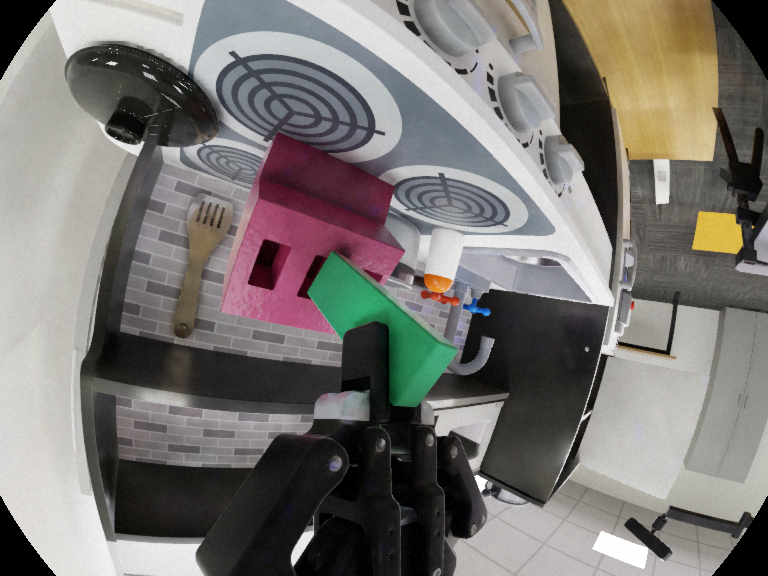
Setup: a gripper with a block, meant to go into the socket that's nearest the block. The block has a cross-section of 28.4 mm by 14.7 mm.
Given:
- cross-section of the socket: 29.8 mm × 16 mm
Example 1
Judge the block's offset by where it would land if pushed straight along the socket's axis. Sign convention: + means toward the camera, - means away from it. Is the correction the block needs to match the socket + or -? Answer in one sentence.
The correction is -.
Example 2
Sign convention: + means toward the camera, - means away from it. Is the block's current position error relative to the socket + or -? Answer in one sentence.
The error is +.
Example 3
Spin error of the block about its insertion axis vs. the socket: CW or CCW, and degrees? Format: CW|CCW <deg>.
CW 10.6
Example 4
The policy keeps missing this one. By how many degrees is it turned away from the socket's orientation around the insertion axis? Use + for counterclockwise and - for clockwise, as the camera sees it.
-10.6°
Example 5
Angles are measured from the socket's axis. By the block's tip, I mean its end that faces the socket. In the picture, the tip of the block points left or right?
left
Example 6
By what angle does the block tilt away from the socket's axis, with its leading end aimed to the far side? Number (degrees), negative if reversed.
5.1
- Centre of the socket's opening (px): (318, 279)
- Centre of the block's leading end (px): (328, 275)
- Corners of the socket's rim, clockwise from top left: (316, 254), (341, 262), (320, 301), (296, 296)
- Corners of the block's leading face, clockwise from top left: (331, 249), (351, 259), (326, 300), (305, 292)
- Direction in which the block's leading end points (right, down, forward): [-0.52, -0.43, 0.73]
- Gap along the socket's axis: 3.7 mm
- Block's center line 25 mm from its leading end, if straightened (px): (339, 303)
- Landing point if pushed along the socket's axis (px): (327, 272)
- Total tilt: 13.1°
